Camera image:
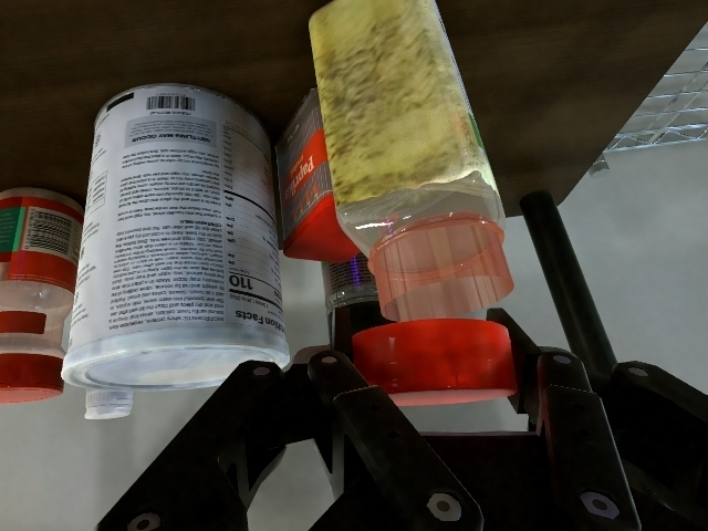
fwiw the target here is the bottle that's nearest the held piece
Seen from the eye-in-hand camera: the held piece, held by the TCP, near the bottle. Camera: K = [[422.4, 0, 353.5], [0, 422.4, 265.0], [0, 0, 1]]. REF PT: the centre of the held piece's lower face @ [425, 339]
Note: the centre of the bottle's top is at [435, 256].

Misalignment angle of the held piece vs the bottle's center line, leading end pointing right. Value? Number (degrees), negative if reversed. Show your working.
Leading end at [425, 339]
20 mm back along its center line: [431, 398]
If it were straight, that would be at [438, 397]
The difference has a component of 6.4 px left
At about 3.03 px/mm, that's 6.4 / 3.03 = 2.1 mm
Its rear end leans asin(2.1 / 20) = 6° that way, so its leading end points right
=> +6
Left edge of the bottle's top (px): [368, 271]
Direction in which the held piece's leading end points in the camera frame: [-0.04, -0.92, 0.38]
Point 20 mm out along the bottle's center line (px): [447, 306]
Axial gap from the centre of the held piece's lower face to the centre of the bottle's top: 30.9 mm
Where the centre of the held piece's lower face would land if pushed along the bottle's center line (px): [408, 259]
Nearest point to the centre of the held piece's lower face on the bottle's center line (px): [454, 335]
